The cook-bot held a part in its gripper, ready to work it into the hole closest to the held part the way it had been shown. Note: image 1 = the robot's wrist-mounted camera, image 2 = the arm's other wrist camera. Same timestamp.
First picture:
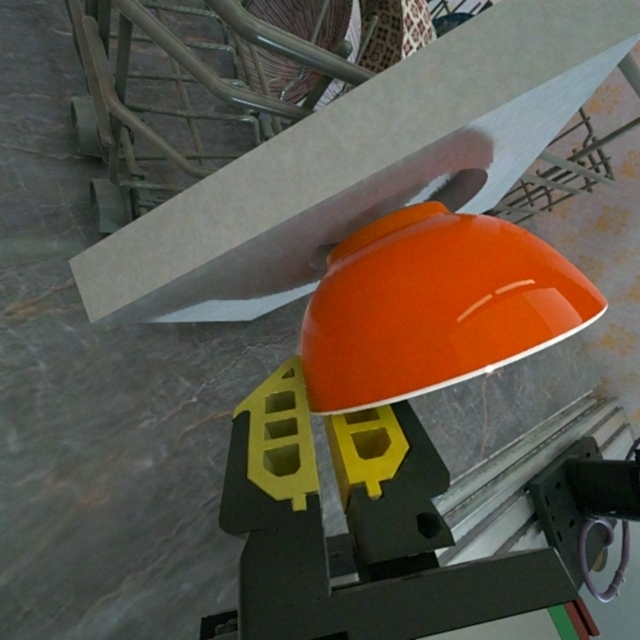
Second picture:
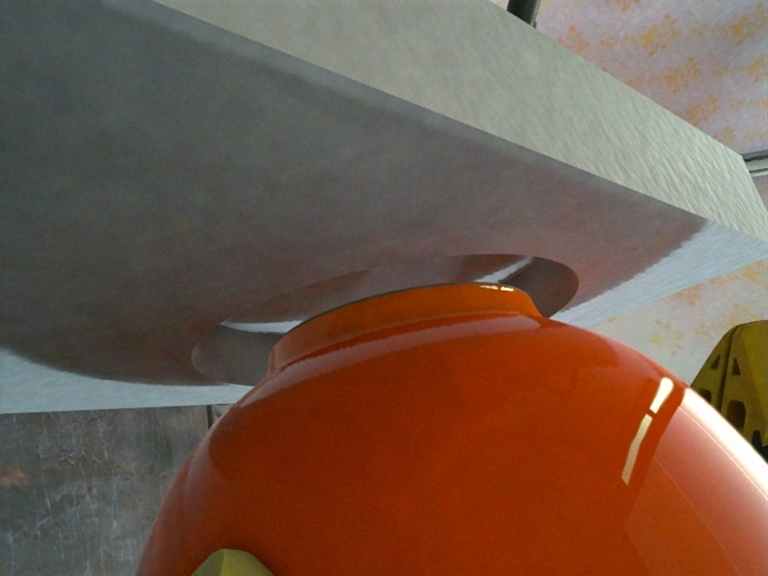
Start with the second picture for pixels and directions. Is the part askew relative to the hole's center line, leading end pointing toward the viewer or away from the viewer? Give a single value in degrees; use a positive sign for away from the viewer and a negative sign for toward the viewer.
0.9

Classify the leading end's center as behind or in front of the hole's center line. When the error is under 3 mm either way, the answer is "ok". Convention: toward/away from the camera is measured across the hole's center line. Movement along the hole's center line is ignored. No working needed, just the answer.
In front

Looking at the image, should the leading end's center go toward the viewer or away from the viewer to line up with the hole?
Away

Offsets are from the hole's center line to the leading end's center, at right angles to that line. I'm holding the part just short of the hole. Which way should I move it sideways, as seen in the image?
Left.
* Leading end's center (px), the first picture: (382, 235)
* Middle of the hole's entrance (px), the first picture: (393, 229)
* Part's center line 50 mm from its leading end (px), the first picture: (428, 341)
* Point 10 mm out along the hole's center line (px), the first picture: (402, 248)
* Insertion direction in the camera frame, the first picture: [-0.38, -0.92, 0.08]
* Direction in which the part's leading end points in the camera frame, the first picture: [-0.37, -0.92, 0.09]
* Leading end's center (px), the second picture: (401, 332)
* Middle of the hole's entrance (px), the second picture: (389, 335)
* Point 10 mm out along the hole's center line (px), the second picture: (398, 378)
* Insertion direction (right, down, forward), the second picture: [-0.20, -0.92, 0.33]
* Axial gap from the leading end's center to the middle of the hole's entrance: 3 mm
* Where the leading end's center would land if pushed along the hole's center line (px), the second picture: (398, 318)
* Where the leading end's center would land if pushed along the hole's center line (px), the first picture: (379, 229)
